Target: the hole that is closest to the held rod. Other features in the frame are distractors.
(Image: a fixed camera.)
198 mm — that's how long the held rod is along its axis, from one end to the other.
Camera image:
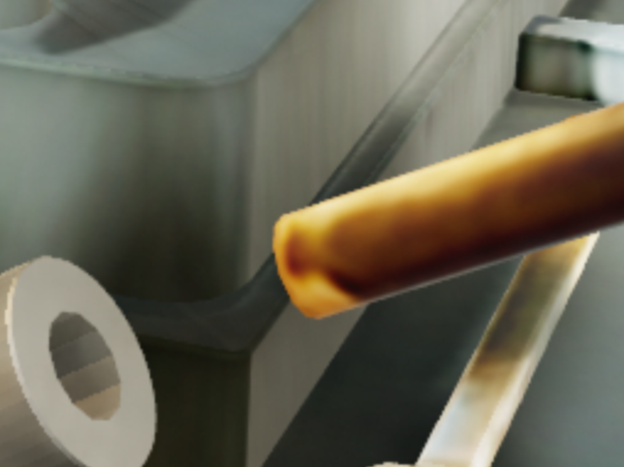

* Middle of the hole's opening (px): [85, 365]
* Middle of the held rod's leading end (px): [300, 267]
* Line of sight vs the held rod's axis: 66°
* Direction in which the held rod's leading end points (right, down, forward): [-0.80, 0.31, 0.51]
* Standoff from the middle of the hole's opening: 33.2 mm
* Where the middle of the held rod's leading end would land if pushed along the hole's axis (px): [82, 363]

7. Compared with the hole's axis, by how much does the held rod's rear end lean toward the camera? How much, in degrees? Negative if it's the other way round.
-2

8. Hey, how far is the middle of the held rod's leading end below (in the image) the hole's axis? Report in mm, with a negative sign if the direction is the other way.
-0.4

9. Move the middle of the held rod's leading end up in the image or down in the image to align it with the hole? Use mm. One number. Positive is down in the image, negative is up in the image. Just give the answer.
0.4

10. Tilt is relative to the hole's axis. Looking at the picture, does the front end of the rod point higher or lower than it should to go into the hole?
higher

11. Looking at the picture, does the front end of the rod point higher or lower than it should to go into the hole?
higher
